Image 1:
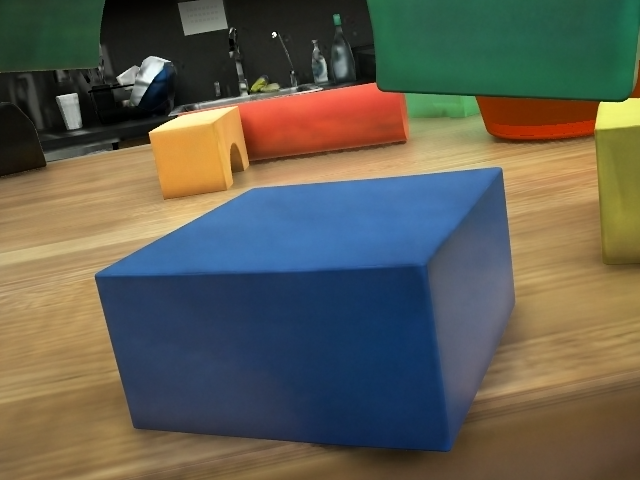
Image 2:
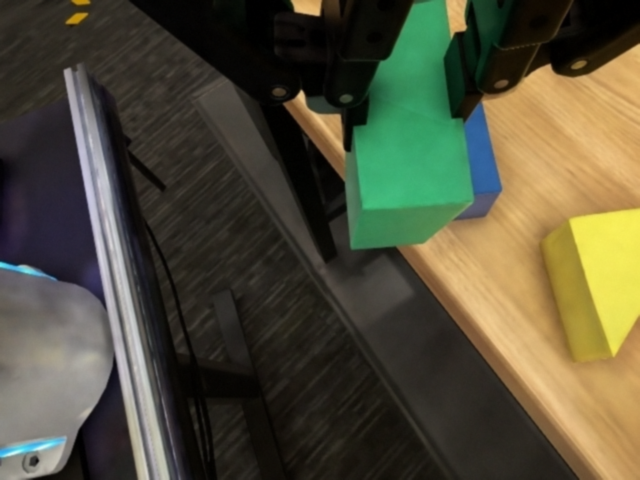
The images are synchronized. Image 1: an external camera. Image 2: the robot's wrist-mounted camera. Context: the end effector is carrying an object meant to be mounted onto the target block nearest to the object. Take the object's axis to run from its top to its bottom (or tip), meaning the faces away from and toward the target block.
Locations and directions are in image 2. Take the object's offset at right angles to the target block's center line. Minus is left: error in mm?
-31.3 mm
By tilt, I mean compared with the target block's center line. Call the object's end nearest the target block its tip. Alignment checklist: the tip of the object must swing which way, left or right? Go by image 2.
right
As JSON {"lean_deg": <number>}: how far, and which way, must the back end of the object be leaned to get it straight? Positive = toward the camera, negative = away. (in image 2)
{"lean_deg": -8}
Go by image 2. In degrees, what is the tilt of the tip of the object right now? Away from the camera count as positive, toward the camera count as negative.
+8°
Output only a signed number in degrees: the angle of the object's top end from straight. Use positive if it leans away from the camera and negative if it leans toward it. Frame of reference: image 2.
-8
